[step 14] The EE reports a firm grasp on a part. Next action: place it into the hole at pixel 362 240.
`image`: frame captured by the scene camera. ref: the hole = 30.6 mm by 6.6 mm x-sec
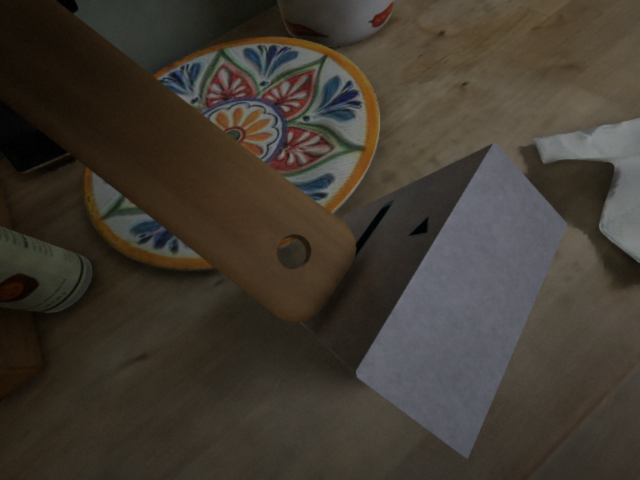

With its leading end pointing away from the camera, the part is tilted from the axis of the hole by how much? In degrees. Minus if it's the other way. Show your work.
Leading end at (334, 285)
50 mm back along its center line: (177, 161)
If it were straight, that would be at (176, 156)
The difference has a component of 4.4 px away from the camera
At about 2.04 px/mm, that's 4.4 / 2.04 = 2.2 mm
Its rear end leans asin(2.2 / 50) = 3° that way, so its leading end points towards the camera
So: -3

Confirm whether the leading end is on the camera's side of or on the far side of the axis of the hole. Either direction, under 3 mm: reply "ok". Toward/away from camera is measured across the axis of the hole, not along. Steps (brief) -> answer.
Leading end at (334, 285), hole at (362, 240)
Gap along the axis ≈ 2.1 mm
Pushed straight in, it lands at (340, 289)
Its miss has a component of 15.0 px towards the camera
Scale that way ≈ 1.12 px/mm
Offset = 15.0 / 1.12 = 13.4 mm
So: Camera's side

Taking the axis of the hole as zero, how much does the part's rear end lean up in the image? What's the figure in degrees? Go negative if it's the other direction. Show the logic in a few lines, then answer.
Leading end at (334, 285)
50 mm back along its center line: (177, 161)
If it were straight, that would be at (176, 156)
The difference has a component of 4.5 px down in the image
At about 4.18 px/mm, that's 4.5 / 4.18 = 1.1 mm
Its rear end leans asin(1.1 / 50) = 1° that way, so its leading end points up in the image
So: -1

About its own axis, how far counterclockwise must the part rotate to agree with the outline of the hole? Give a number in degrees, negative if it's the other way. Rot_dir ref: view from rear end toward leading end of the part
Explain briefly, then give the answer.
Across its leading end, its midline runs from (309, 322) to (357, 251)
Matched to the hole, that would run from (308, 322) to (357, 251)
So it's rolled about 1° counterclockwise
So: -1

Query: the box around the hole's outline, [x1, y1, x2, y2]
[334, 205, 389, 279]

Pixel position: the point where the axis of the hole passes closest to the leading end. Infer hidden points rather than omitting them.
(357, 236)
